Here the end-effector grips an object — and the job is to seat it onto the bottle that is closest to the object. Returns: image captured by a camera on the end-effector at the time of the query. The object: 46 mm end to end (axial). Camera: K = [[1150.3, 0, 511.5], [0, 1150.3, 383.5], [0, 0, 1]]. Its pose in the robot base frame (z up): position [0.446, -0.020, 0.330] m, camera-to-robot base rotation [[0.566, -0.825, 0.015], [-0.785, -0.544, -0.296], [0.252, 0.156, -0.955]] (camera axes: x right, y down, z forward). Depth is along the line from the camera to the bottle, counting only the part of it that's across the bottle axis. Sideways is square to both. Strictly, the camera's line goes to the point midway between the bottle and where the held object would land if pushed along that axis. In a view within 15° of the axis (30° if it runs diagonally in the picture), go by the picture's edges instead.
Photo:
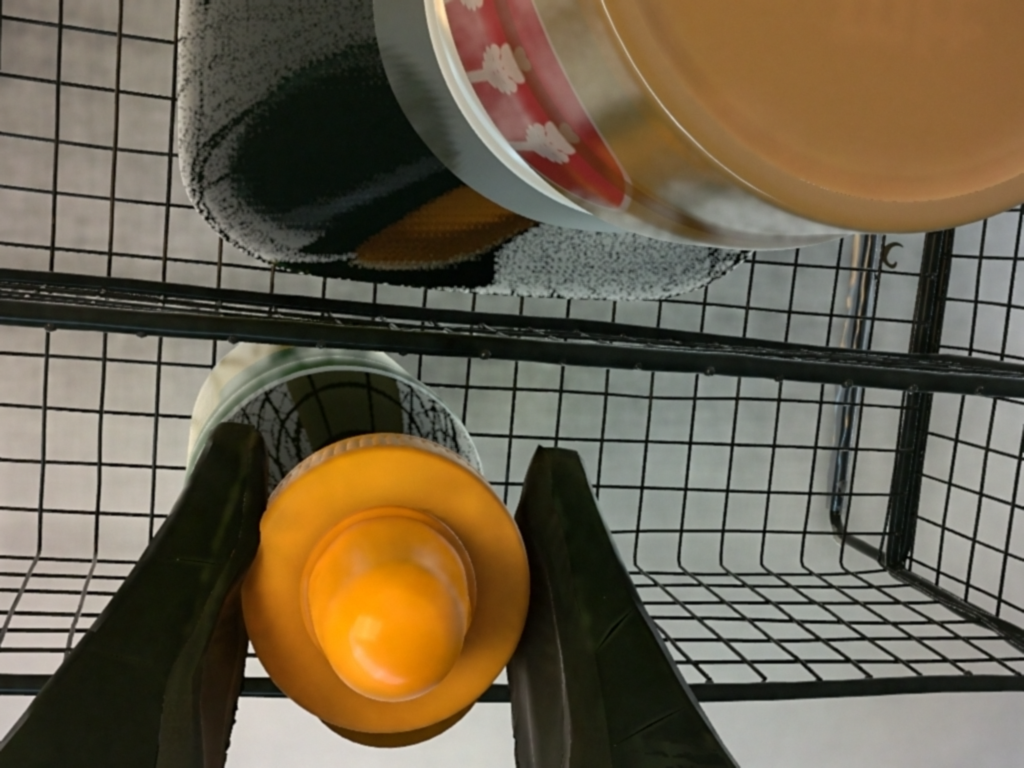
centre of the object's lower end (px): (384, 565)
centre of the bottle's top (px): (398, 653)
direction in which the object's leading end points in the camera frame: [-0.14, 0.02, 0.99]
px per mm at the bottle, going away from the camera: 7.3
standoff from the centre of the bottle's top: 5.4 mm
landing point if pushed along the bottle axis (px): (378, 552)
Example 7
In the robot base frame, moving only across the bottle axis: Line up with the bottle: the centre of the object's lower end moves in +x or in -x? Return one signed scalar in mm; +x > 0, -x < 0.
-9.6
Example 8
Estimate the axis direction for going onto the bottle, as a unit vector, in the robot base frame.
[0.00, 0.00, -1.00]
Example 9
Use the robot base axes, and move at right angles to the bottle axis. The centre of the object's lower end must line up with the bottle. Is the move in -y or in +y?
-y
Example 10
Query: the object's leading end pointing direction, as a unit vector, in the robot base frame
[-0.08, -0.20, -0.98]
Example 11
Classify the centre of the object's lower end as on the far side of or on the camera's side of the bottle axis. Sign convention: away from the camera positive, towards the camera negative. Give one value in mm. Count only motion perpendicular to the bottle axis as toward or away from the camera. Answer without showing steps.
-13.4
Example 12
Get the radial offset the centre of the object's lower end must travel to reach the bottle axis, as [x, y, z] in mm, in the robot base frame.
[-9.6, -9.8, 0.0]
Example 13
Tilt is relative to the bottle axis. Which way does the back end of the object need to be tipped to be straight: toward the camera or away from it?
The back end needs to be tipped away from the camera.
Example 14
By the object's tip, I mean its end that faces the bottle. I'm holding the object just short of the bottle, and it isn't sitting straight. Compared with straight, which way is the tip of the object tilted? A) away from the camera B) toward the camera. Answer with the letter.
A
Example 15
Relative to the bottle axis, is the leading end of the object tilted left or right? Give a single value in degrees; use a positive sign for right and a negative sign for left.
+2
